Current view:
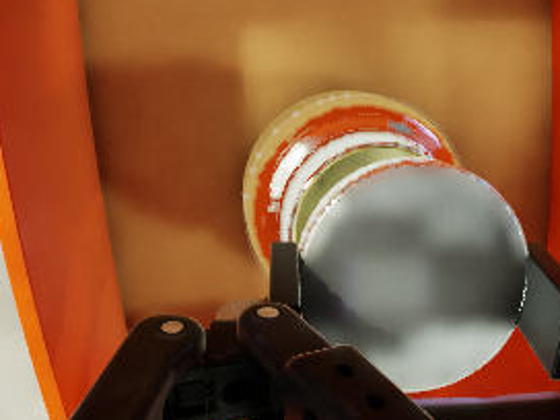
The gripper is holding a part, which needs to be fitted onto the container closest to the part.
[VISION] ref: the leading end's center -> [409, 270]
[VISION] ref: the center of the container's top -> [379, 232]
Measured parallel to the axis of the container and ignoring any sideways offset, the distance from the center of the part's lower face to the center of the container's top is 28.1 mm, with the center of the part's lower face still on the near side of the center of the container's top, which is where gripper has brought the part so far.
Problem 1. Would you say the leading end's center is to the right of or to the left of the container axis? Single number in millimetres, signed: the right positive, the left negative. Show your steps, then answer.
Leading end at [409, 270], container at [379, 232]
Gap along the axis ≈ 28.1 mm
Pushed straight on, it lands at [382, 239]
Its miss has a component of 3.5 px to the right
Scale that way ≈ 2.99 px/mm
Offset = 3.5 / 2.99 = 1.2 mm
=> 1.2
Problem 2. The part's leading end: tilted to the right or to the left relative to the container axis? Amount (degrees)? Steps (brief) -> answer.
Leading end at [409, 270]
10 mm back along its center line: [415, 279]
If it were straight, that would be at [420, 284]
The difference has a component of 4.7 px to the left
At about 3.55 px/mm, that's 4.7 / 3.55 = 1.3 mm
Its rear end leans asin(1.3 / 10) = 7° that way, so its leading end points to the right
=> 7 degrees right
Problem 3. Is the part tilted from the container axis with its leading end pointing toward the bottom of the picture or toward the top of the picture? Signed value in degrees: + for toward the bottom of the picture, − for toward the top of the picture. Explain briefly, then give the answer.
Leading end at [409, 270]
10 mm back along its center line: [415, 279]
If it were straight, that would be at [420, 284]
The difference has a component of 4.9 px toward the top of the picture
At about 3.5 px/mm, that's 4.9 / 3.5 = 1.4 mm
Its rear end leans asin(1.4 / 10) = 8° that way, so its leading end points toward the bottom of the picture
=> 8
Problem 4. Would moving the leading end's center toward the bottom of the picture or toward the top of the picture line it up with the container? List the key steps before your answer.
Leading end at [409, 270], container at [379, 232]
Gap along the axis ≈ 28.1 mm
Pushed straight on, it lands at [382, 239]
Its miss has a component of 7.4 px toward the bottom of the picture
Scale that way ≈ 2.97 px/mm
Offset = 7.4 / 2.97 = 2.5 mm
=> Up
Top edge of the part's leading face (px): [412, 156]
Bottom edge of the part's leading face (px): [403, 375]
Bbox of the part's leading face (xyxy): [295, 157, 515, 375]
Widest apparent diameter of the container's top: 181 px
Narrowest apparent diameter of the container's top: 166 px
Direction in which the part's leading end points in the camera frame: [0.00, -0.19, 0.98]
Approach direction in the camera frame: [-0.13, -0.33, 0.94]
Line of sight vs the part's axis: 17 degrees
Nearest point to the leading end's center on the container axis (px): [405, 262]
